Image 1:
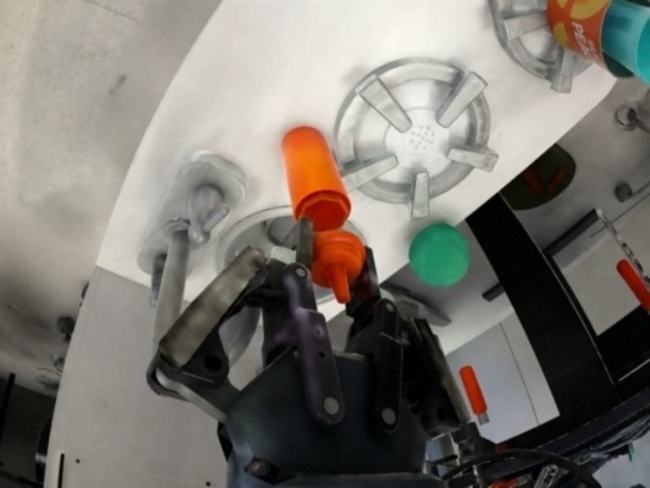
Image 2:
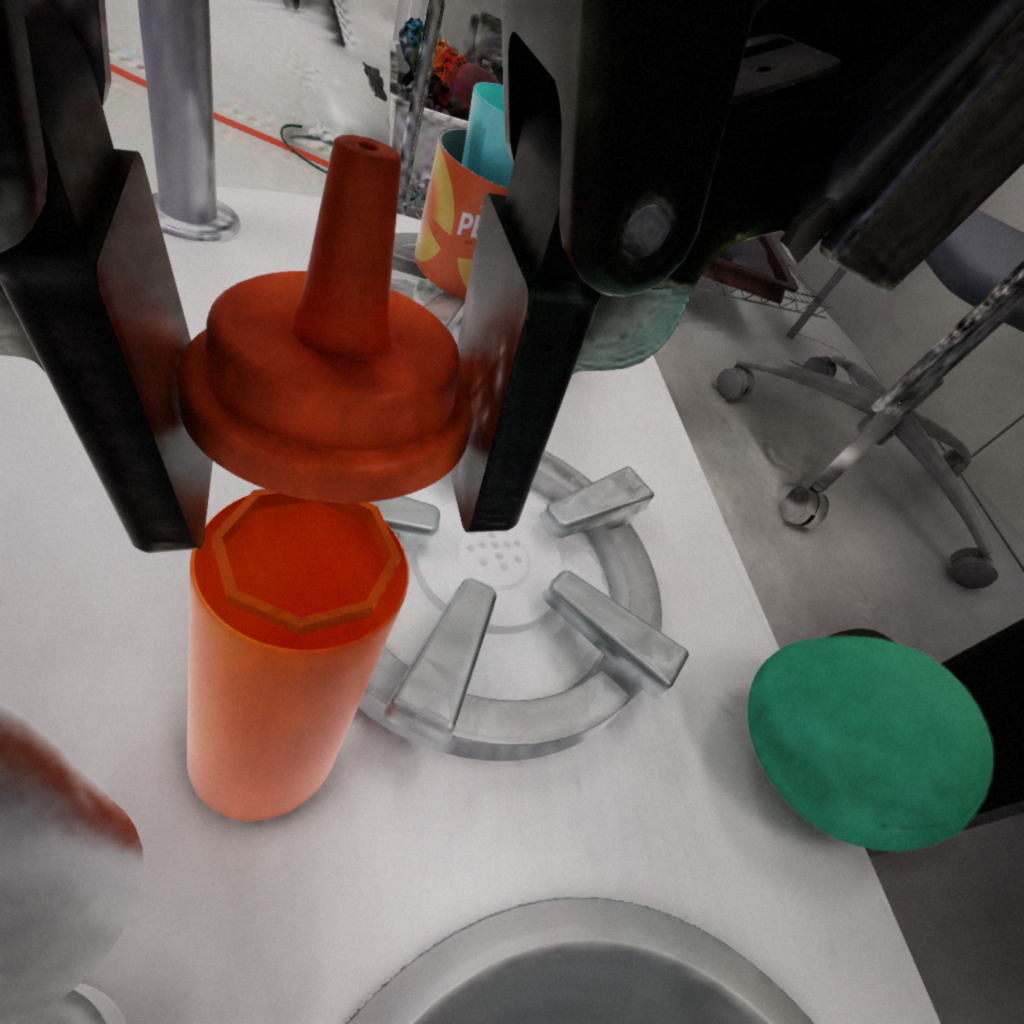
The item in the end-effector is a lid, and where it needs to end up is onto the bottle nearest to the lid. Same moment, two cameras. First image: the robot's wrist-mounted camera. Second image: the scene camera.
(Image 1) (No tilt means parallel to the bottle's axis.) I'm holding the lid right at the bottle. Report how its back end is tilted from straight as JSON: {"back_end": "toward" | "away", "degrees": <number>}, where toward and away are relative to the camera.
{"back_end": "toward", "degrees": 5}
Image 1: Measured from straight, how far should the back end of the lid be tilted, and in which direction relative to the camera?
5°, away from the camera
